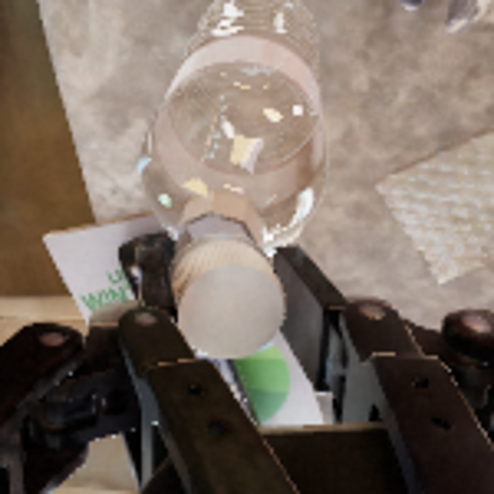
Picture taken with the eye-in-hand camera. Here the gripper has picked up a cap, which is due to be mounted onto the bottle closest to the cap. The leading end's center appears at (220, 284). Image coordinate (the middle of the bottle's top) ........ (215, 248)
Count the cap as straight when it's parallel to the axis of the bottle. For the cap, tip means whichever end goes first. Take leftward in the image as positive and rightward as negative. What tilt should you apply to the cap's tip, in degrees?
-14°
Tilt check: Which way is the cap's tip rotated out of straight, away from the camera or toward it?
The tip is rotated 15° away from the camera.
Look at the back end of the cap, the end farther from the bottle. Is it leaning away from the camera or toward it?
Toward it
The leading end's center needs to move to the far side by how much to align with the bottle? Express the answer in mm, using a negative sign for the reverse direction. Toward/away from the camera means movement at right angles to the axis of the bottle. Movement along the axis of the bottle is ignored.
-5.8
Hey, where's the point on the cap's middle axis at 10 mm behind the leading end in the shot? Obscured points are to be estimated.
(226, 302)
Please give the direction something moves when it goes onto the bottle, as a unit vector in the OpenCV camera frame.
[0.22, -0.50, 0.84]
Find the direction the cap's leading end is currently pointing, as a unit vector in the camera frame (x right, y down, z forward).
[-0.04, -0.30, 0.95]
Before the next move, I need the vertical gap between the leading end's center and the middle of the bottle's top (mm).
8.2
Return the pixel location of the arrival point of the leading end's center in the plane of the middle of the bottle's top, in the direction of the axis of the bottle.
(223, 266)
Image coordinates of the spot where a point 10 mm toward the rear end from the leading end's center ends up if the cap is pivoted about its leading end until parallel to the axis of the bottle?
(215, 309)
